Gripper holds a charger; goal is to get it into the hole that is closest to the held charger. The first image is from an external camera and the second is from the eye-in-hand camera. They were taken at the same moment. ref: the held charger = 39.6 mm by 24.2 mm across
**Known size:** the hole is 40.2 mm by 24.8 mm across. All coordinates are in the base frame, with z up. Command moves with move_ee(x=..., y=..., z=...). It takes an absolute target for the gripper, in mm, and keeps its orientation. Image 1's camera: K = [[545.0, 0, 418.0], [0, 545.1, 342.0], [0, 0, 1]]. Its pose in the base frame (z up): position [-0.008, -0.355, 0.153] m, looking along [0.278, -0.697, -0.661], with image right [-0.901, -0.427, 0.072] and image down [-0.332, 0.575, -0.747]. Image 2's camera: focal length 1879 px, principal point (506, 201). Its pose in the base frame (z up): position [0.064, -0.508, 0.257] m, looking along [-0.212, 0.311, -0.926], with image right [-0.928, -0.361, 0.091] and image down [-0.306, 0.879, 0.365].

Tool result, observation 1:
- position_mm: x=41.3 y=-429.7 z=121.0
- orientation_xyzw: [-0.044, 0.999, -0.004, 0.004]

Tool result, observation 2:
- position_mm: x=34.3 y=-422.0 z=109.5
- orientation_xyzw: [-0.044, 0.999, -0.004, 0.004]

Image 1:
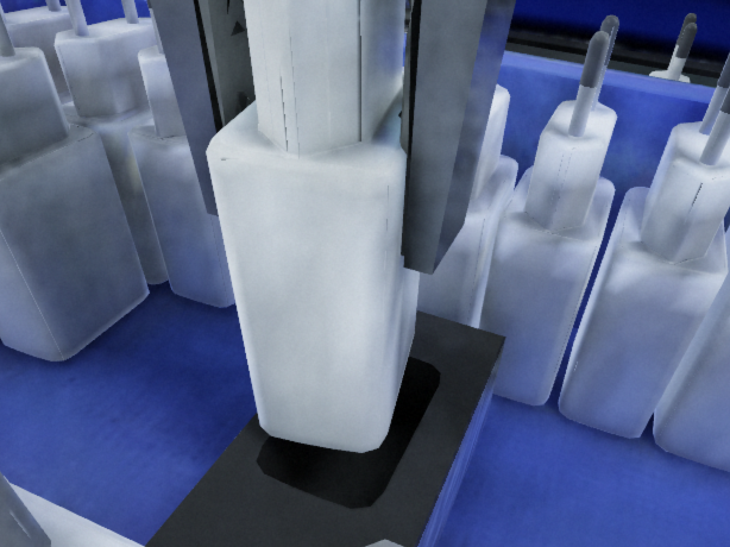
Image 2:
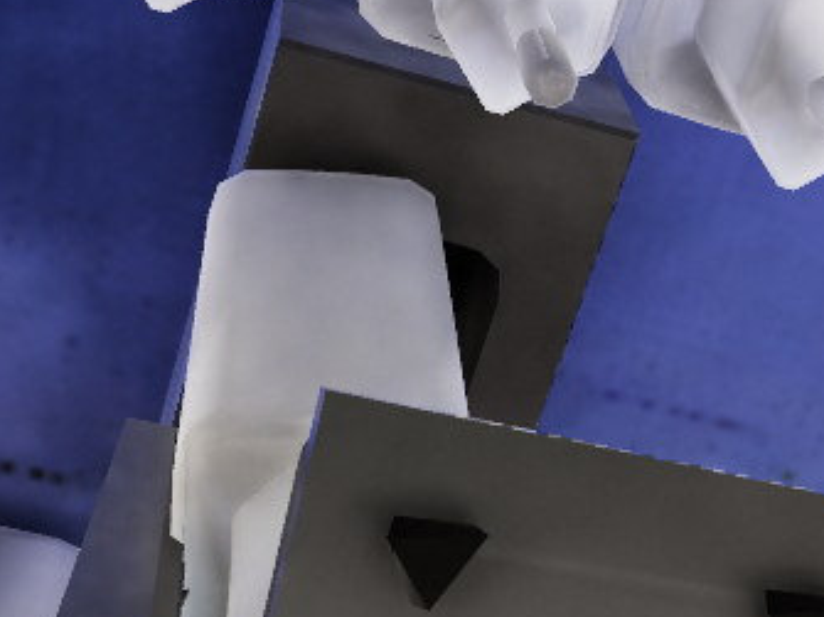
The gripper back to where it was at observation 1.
move_ee(x=41.3, y=-429.7, z=121.0)

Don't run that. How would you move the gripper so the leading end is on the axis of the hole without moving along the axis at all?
move_ee(x=27.9, y=-415.9, z=109.5)
